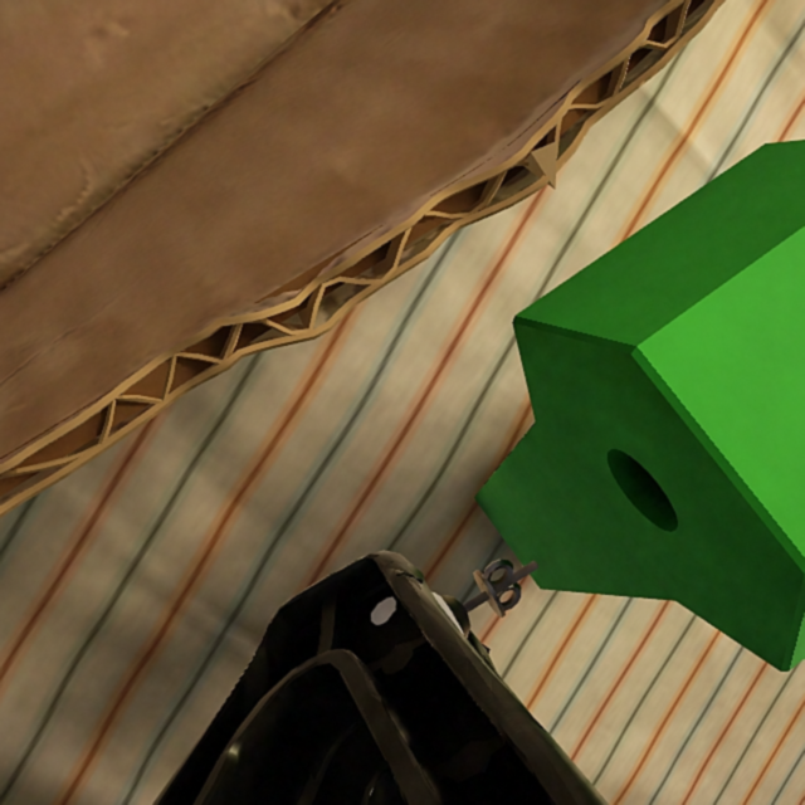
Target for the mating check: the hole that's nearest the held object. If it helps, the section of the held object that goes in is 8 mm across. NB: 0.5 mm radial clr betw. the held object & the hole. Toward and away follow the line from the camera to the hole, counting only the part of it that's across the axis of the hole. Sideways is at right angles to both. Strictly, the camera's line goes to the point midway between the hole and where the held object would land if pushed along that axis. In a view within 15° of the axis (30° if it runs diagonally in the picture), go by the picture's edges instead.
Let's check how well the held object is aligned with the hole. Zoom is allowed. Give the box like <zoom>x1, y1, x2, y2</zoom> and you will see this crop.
<zoom>440, 360, 770, 690</zoom>
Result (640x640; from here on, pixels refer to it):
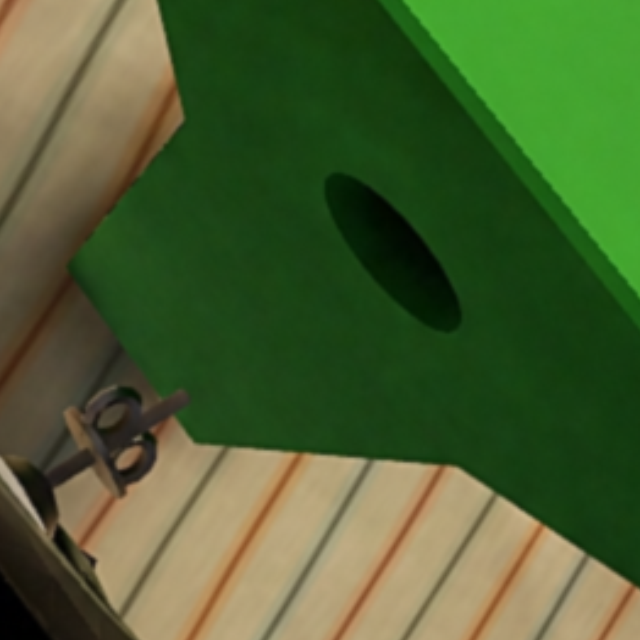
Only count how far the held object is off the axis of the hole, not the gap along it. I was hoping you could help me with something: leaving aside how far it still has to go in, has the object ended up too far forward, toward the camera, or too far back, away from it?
back
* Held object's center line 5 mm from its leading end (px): [100, 449]
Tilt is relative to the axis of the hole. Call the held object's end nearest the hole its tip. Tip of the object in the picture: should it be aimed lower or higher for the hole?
higher
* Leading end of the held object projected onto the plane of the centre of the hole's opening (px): [364, 262]
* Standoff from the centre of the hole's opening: 1.1 cm
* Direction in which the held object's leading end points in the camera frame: [0.86, -0.49, 0.17]
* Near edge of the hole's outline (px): [417, 232]
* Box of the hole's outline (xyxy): [324, 172, 461, 332]
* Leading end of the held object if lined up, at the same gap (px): [206, 390]
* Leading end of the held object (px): [189, 394]
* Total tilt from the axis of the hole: 5°
